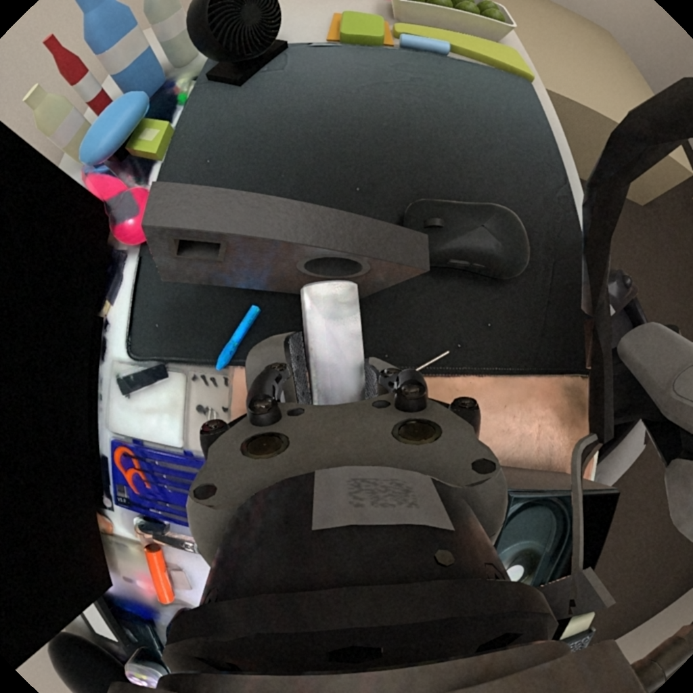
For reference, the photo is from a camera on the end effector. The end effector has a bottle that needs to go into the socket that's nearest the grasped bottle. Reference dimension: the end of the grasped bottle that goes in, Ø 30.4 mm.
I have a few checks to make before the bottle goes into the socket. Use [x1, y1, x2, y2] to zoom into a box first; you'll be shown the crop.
[210, 240, 440, 470]
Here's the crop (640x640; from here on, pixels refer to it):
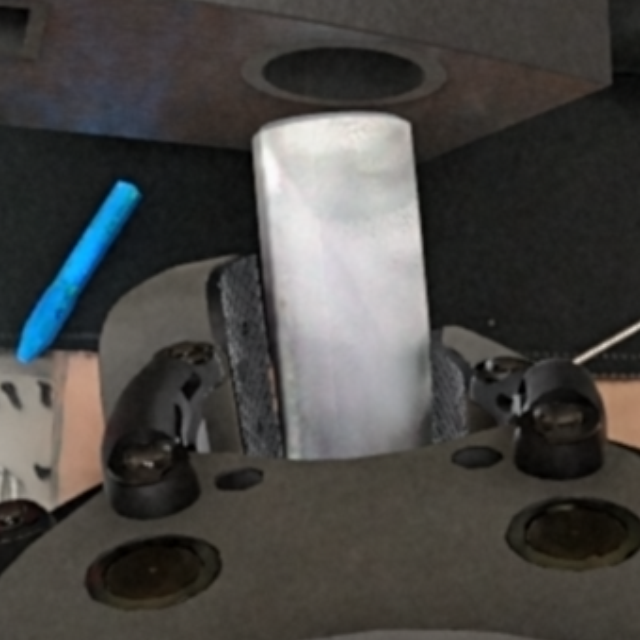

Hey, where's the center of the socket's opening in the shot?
(343, 75)

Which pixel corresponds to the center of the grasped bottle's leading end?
(329, 121)

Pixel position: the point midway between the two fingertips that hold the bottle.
(351, 372)

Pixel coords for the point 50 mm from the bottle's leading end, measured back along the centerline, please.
(352, 379)

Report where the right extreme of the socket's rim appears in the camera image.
(426, 79)

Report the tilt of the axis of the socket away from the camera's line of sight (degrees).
71°

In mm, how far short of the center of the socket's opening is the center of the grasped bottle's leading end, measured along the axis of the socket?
8.7 mm

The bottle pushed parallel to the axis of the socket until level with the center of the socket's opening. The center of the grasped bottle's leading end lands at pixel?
(331, 78)

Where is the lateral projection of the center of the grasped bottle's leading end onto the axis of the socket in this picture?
(342, 118)

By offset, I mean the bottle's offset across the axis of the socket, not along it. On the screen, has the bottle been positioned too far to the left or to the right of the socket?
It has been positioned too far to the left.

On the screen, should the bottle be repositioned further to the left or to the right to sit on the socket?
It should be repositioned further to the right.

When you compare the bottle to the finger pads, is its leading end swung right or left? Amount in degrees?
right, 1°

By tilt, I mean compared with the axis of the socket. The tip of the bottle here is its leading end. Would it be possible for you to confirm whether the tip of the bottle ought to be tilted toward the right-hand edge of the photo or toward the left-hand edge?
It ought to be tilted toward the right-hand edge.

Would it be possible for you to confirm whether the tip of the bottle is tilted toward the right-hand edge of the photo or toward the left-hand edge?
It is tilted toward the left-hand edge.

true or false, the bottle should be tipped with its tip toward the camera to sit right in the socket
false

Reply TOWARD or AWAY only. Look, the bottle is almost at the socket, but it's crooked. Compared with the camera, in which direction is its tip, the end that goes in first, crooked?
TOWARD
